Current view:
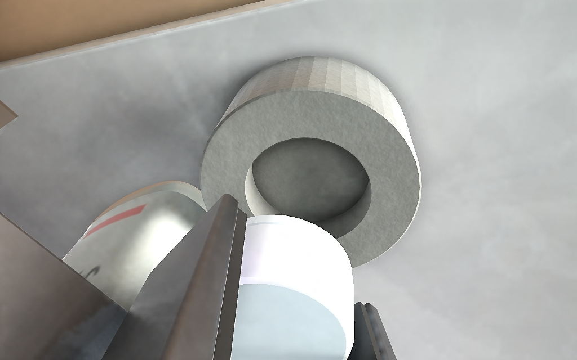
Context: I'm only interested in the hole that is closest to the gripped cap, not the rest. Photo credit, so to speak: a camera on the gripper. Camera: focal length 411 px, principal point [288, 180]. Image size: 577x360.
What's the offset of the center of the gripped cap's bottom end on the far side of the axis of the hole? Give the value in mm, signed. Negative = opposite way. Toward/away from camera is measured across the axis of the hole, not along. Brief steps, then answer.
Leading end at [279, 272], hole at [307, 194]
Gap along the axis ≈ 28.4 mm
Pushed straight in, it lands at [291, 208]
Its miss has a component of 16.4 px farther from the camera
Scale that way ≈ 2.61 px/mm
Offset = 16.4 / 2.61 = 6.3 mm
Answer: 6.3

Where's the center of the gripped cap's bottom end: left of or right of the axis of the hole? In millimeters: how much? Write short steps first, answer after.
Leading end at [279, 272], hole at [307, 194]
Gap along the axis ≈ 28.4 mm
Pushed straight in, it lands at [291, 208]
Its miss has a component of 13.6 px left
Scale that way ≈ 3.2 px/mm
Offset = 13.6 / 3.2 = 4.2 mm
Answer: left, 4.2 mm

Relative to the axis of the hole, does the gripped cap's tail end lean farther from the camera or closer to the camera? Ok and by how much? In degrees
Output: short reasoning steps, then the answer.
Leading end at [279, 272]
20 mm back along its center line: [267, 338]
If it were straight, that would be at [266, 338]
The difference has a component of 0.4 px closer to the camera
At about 2.9 px/mm, that's 0.4 / 2.9 = 0.1 mm
Its tail end leans asin(0.1 / 20) = 0° that way
Answer: 0°

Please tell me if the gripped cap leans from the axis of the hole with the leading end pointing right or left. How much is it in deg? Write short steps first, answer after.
Leading end at [279, 272]
20 mm back along its center line: [267, 338]
If it were straight, that would be at [266, 338]
The difference has a component of 0.4 px right
At about 4.6 px/mm, that's 0.4 / 4.6 = 0.1 mm
Its tail end leans asin(0.1 / 20) = 0° that way
Answer: 0°
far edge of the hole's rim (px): [298, 242]
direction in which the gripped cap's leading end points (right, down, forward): [0.11, -0.52, 0.85]
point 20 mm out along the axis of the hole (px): [301, 236]
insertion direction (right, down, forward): [0.11, -0.53, 0.84]
